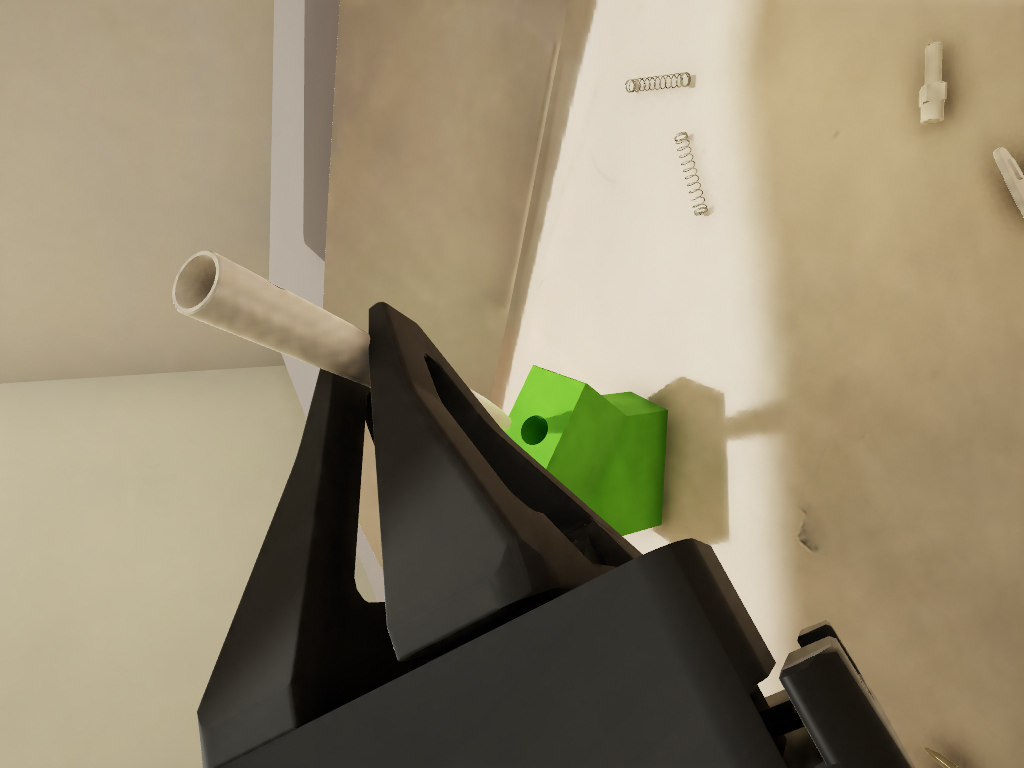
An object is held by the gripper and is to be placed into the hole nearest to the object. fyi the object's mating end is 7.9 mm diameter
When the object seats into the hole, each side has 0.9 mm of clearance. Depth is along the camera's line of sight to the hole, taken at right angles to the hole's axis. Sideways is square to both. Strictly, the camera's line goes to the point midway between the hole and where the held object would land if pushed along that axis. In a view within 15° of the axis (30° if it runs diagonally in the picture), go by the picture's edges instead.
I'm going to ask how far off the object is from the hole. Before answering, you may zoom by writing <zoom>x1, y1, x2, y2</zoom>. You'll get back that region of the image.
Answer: <zoom>460, 380, 560, 480</zoom>
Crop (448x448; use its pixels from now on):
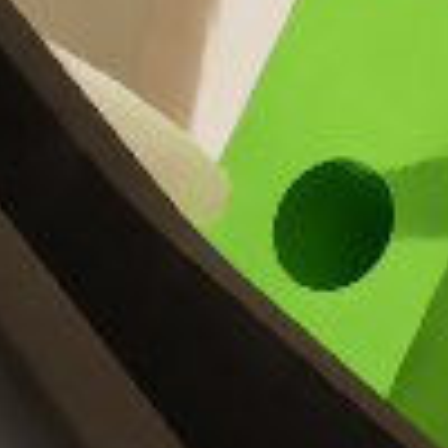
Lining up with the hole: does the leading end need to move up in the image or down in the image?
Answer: up
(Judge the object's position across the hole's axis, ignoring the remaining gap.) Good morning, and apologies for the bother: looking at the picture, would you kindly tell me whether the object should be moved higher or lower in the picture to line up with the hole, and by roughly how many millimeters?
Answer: Higher, by 2.5 mm
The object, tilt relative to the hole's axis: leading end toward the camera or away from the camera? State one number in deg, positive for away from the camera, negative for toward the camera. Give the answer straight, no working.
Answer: +8
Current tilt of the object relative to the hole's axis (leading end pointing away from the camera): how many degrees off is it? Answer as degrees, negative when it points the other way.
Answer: +8
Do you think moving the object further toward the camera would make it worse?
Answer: No
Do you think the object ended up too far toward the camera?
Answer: No
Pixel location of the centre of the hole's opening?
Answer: (332, 224)
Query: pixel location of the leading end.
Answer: (202, 194)
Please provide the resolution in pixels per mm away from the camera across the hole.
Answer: 12.0
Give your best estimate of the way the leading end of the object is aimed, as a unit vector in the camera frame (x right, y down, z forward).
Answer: [0.42, 0.26, 0.87]
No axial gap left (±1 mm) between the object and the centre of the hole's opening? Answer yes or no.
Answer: no
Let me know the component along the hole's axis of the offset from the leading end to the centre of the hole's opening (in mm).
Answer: 9.8 mm
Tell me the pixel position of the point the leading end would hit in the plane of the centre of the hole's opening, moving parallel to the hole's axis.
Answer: (275, 233)
